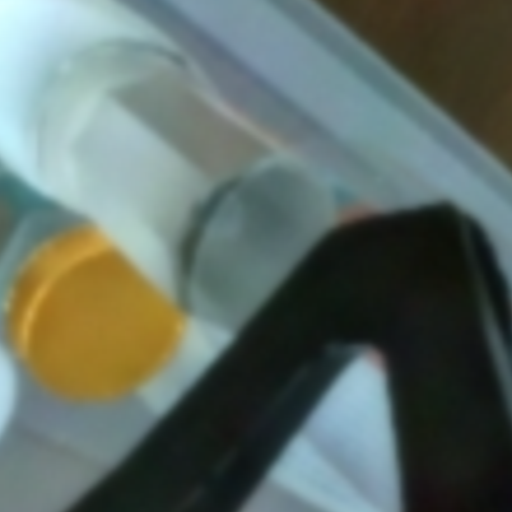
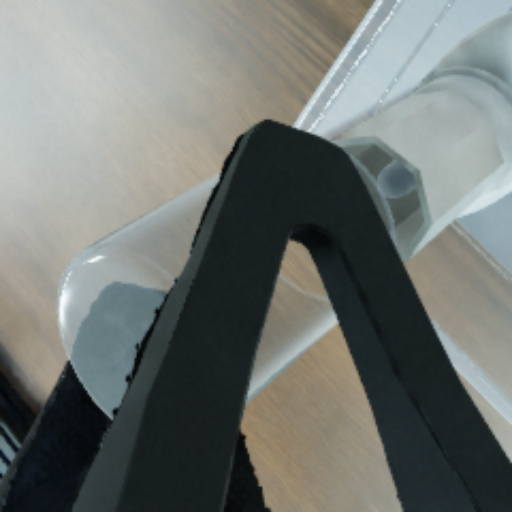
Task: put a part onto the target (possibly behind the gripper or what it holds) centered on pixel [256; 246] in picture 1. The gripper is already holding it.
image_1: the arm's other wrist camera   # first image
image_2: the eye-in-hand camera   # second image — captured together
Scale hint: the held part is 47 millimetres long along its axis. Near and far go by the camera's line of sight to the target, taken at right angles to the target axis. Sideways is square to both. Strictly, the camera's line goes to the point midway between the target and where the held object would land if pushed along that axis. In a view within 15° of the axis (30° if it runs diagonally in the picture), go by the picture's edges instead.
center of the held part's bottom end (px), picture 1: (307, 258)
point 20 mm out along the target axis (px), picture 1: (339, 315)
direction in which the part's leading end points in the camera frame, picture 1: [-0.44, -0.22, 0.87]
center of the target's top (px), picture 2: (367, 200)
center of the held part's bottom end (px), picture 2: (314, 220)
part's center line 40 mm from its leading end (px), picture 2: (161, 329)
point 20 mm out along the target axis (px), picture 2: (307, 242)
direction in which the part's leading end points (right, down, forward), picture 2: [0.58, -0.29, 0.76]
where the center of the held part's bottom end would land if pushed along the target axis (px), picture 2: (349, 197)
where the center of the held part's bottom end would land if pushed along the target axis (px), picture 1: (259, 219)
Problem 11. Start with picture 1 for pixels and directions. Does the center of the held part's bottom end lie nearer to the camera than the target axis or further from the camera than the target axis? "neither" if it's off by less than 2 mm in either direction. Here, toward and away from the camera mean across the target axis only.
nearer
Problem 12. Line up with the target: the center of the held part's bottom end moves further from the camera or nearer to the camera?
further
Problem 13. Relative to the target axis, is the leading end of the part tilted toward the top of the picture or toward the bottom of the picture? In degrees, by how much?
up, 0.9°
